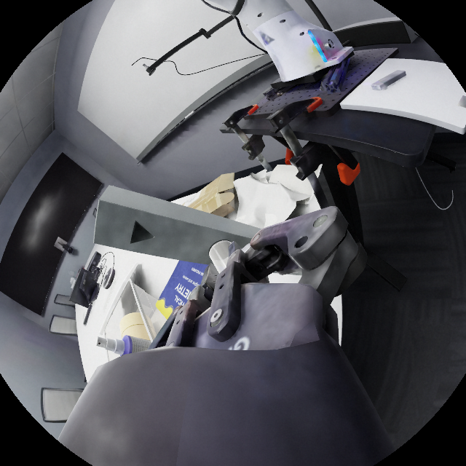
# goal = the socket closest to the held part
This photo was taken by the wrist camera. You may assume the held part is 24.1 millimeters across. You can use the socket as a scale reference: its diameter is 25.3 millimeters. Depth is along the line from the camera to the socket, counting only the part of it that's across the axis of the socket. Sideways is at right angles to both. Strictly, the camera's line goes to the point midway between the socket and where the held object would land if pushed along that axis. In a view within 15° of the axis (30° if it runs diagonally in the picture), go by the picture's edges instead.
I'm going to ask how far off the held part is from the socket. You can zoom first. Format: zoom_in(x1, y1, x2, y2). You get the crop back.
zoom_in(160, 190, 260, 290)
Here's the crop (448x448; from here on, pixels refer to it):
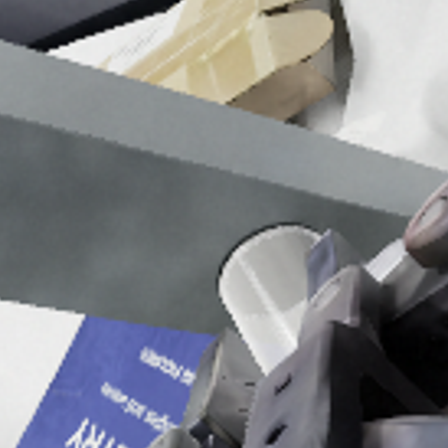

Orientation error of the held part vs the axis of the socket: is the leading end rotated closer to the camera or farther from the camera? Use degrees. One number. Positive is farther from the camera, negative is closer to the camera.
-4
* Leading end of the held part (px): (276, 274)
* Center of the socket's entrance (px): (275, 273)
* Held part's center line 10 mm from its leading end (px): (294, 305)
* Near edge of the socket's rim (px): (252, 232)
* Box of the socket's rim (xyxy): [217, 222, 331, 320]
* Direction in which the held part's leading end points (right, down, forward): [-0.40, -0.55, 0.74]
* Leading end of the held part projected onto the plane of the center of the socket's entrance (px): (271, 265)
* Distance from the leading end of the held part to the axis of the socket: 2.4 mm
